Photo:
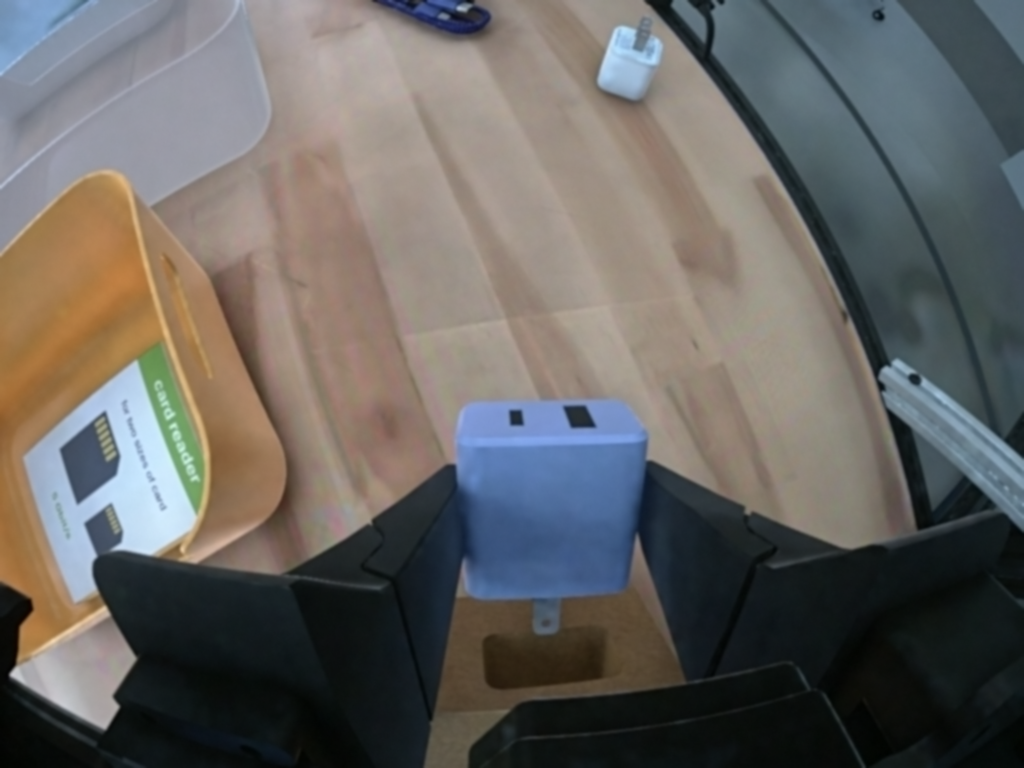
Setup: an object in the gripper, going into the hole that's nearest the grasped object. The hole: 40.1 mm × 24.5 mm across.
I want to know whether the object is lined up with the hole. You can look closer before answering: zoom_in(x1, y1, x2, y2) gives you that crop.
zoom_in(250, 240, 720, 710)
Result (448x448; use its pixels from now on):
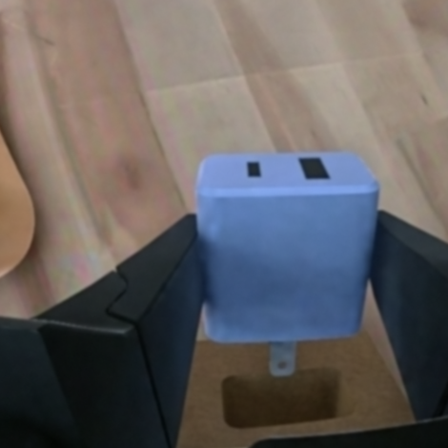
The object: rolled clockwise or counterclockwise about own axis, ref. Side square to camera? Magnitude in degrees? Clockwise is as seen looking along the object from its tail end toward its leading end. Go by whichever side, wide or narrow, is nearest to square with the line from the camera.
Counterclockwise, 6°
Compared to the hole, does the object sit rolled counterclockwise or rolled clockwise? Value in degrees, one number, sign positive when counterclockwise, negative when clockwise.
-4
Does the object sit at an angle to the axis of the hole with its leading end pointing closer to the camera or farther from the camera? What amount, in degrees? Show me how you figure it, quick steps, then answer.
If it were straight, the object would be seen about 50° from end-on
It's seen about 45° from end-on
Its tail end leans 50 - 45 = 5° closer to the camera, so its leading end points farther from the camera
Final answer: Farther, 5°
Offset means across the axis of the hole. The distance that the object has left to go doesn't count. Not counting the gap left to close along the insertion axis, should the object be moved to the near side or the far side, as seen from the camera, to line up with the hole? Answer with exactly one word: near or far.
far
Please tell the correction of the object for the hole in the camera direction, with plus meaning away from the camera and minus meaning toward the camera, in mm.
+5.7 mm
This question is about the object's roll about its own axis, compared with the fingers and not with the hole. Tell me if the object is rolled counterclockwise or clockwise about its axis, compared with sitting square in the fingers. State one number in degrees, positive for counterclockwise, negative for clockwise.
1
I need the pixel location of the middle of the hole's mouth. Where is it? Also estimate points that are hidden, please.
(286, 396)
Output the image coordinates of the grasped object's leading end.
(279, 357)
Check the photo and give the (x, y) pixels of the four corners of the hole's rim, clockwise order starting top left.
(219, 376), (338, 365), (360, 414), (224, 429)
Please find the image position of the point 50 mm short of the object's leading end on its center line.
(285, 195)
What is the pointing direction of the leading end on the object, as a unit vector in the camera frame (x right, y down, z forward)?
[0.01, 0.95, 0.30]
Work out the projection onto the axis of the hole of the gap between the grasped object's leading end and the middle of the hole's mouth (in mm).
20.9 mm
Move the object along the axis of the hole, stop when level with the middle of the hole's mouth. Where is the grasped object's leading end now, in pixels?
(277, 408)
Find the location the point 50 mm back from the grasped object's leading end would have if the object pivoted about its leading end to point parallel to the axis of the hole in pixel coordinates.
(285, 187)
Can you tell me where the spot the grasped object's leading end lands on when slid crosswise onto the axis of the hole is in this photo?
(289, 345)
